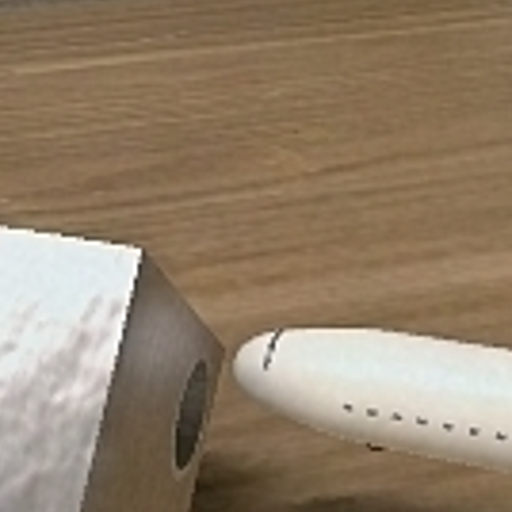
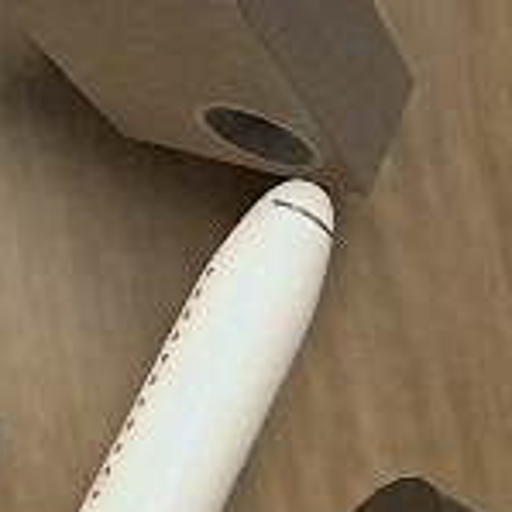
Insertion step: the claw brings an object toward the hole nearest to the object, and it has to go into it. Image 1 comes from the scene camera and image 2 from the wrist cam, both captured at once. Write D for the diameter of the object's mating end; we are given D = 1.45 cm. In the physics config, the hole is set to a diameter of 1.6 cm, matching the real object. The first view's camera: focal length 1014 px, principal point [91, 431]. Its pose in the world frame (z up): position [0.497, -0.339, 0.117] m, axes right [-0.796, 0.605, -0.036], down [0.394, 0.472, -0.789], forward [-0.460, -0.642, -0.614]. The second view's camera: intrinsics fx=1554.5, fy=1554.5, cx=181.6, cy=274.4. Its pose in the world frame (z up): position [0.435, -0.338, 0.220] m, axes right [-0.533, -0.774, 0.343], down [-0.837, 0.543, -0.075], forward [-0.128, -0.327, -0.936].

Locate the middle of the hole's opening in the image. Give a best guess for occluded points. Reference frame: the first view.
[192, 414]

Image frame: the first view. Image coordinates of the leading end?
[233, 362]

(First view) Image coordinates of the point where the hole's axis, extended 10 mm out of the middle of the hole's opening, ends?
[261, 428]

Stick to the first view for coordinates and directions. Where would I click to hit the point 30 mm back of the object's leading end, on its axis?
[448, 401]

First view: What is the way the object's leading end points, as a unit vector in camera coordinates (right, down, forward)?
[-0.89, -0.20, 0.40]

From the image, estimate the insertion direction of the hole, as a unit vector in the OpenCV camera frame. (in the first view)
[-0.93, -0.20, 0.31]

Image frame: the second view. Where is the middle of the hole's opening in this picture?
[258, 137]

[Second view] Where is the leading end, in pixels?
[313, 183]

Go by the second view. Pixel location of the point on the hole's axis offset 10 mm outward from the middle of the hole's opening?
[229, 203]

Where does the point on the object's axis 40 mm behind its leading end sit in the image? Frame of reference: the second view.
[182, 452]

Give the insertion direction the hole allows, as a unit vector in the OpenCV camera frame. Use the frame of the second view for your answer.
[0.39, -0.90, 0.21]

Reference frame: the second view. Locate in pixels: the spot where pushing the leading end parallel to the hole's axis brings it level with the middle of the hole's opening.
[323, 159]

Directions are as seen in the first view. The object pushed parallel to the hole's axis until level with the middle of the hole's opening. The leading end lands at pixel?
[209, 357]

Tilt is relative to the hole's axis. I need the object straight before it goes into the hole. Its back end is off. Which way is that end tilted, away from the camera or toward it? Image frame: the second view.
Toward the camera.

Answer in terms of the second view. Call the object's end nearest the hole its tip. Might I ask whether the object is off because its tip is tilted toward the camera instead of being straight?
No

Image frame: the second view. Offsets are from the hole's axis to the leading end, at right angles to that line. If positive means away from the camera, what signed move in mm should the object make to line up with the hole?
+1.8 mm

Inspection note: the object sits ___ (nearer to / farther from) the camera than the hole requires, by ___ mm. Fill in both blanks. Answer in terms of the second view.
Nearer to, 1.8 mm

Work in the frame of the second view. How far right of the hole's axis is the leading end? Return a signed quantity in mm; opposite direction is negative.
9.2

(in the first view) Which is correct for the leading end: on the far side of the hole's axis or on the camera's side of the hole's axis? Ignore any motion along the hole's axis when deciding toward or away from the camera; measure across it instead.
far side

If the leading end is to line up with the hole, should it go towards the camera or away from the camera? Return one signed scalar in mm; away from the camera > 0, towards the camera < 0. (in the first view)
-3.8
